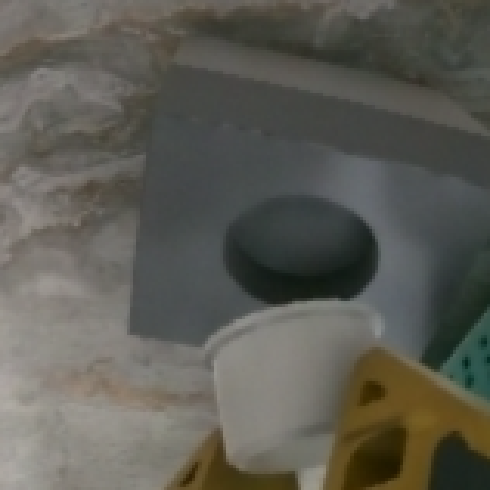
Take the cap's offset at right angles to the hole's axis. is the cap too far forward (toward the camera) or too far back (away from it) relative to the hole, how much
too far forward, 16.6 mm
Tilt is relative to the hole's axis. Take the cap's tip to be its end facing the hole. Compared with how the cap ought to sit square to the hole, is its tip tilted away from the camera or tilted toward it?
Toward it
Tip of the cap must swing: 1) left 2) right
2
